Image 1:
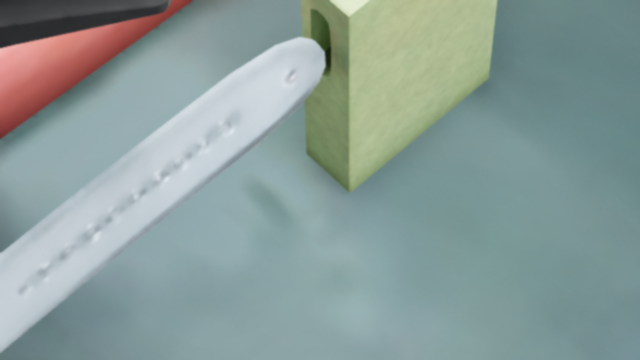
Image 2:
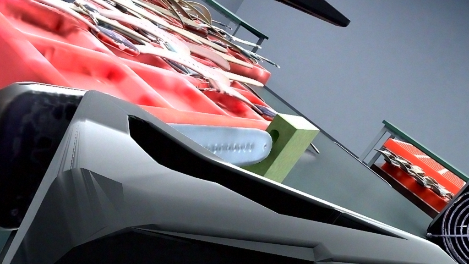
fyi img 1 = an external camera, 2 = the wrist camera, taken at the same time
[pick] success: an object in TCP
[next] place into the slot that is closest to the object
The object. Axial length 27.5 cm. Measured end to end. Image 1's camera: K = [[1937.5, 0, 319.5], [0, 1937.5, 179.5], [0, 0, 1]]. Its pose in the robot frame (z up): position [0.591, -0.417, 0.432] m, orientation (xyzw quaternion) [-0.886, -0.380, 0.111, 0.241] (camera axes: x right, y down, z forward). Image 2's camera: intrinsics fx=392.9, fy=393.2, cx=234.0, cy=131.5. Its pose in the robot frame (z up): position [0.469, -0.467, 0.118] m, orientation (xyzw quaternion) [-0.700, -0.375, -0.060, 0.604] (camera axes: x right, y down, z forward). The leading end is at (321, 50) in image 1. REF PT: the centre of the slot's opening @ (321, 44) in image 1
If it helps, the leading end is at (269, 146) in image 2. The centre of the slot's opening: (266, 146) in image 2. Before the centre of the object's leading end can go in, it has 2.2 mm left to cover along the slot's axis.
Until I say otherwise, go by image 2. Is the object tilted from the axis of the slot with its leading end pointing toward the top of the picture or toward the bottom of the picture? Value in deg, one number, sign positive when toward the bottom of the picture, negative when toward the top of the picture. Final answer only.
1
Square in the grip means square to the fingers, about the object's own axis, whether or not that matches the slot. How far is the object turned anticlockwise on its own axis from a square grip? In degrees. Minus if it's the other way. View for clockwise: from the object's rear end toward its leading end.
23
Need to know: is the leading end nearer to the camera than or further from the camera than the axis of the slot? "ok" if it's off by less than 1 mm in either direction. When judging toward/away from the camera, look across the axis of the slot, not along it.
Nearer
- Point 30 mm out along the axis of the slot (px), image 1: (226, 118)
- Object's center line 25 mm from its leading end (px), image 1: (241, 112)
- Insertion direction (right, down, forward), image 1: [0.73, -0.59, 0.34]
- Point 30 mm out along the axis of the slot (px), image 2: (245, 148)
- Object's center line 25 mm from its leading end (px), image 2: (253, 147)
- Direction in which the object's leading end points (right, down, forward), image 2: [0.45, 0.02, 0.89]
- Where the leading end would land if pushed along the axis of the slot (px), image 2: (271, 146)
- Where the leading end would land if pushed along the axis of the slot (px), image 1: (328, 45)
